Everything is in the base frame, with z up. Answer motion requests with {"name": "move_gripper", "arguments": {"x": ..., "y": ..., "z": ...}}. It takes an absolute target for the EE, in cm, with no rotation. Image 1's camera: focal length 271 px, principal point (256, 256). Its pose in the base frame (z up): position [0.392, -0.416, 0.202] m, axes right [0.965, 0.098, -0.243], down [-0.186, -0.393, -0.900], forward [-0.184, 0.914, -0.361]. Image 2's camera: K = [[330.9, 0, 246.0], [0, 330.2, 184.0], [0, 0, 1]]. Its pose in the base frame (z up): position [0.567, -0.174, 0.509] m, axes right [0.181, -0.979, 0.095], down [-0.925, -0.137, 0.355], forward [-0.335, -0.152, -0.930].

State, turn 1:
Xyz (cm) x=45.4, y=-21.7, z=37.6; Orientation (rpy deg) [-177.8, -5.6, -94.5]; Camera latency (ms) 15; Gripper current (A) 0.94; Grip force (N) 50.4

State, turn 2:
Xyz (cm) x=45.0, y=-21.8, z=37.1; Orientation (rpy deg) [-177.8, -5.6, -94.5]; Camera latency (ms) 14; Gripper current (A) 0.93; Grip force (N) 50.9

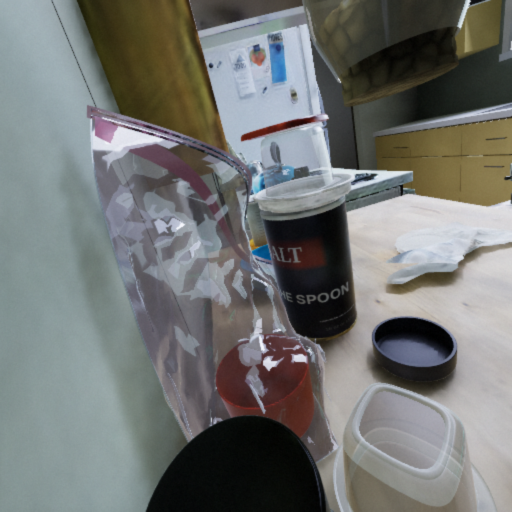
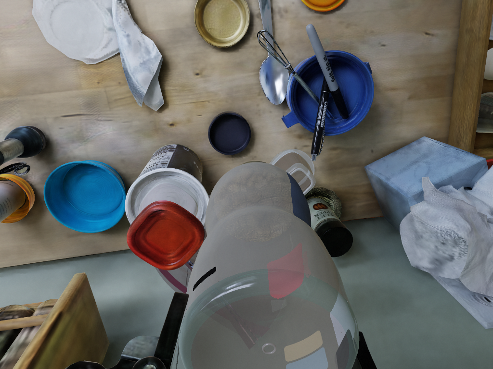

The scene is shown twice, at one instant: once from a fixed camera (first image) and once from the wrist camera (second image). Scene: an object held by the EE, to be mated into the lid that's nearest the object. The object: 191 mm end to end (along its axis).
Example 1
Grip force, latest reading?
50.9 N
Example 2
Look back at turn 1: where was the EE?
x=45.4, y=-21.7, z=37.6
